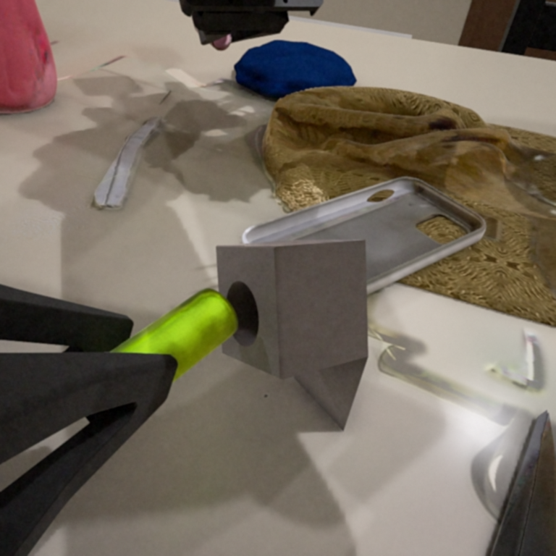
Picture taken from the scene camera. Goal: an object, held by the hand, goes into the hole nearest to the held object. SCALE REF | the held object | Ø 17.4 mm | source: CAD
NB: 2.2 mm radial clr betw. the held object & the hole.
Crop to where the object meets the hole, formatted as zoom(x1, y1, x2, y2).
zoom(110, 220, 300, 410)
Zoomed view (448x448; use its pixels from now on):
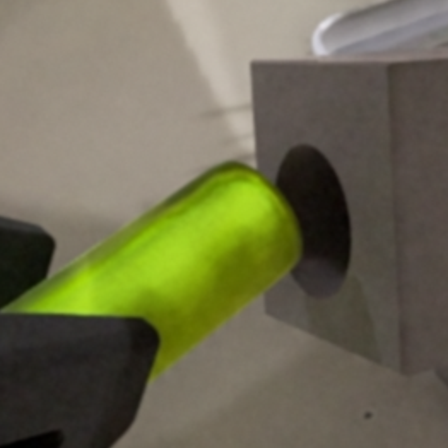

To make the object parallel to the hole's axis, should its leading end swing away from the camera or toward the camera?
toward

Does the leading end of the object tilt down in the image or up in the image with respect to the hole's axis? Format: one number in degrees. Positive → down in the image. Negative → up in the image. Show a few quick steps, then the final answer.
Leading end at [261, 210]
20 mm back along its center line: [144, 297]
If it were straight, that would be at [117, 232]
The difference has a component of 68.3 px down in the image
At about 8.09 px/mm, that's 68.3 / 8.09 = 8.4 mm
Its rear end leans asin(8.4 / 20) = 25° that way, so its leading end points up in the image
Final answer: -25

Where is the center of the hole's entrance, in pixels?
[310, 221]

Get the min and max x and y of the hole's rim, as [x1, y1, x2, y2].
[273, 143, 351, 299]

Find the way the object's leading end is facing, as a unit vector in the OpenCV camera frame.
[0.66, -0.50, 0.56]

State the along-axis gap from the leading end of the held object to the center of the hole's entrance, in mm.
7.4 mm

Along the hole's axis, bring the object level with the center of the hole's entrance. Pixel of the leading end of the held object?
[309, 203]
